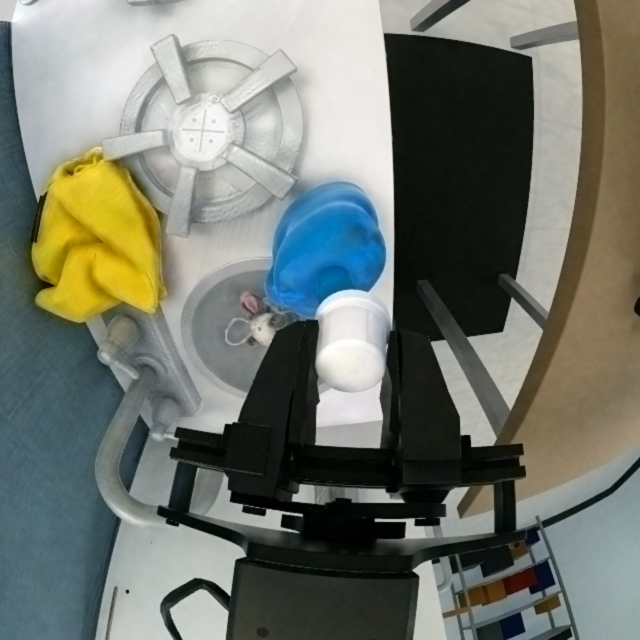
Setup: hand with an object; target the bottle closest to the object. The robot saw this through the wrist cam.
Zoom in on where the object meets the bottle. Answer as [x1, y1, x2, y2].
[270, 220, 420, 370]
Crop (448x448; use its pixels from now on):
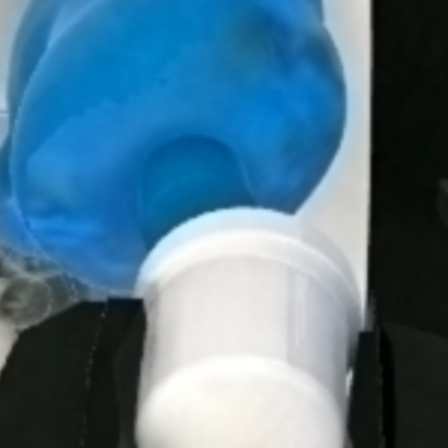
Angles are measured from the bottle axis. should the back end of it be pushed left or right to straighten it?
right
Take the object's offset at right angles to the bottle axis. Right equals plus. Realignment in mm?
-3.6 mm
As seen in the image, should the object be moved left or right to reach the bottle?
Left
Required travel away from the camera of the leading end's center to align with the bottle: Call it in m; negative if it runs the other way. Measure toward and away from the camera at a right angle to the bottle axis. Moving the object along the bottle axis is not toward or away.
0.0000
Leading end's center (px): (247, 305)
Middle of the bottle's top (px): (200, 228)
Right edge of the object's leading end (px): (359, 291)
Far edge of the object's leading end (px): (262, 392)
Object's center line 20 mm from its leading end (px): (241, 422)
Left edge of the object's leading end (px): (137, 318)
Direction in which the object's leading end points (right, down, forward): [0.11, -0.55, 0.83]
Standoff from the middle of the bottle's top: 0.0191 m
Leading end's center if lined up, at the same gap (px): (215, 311)
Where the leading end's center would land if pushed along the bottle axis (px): (228, 222)
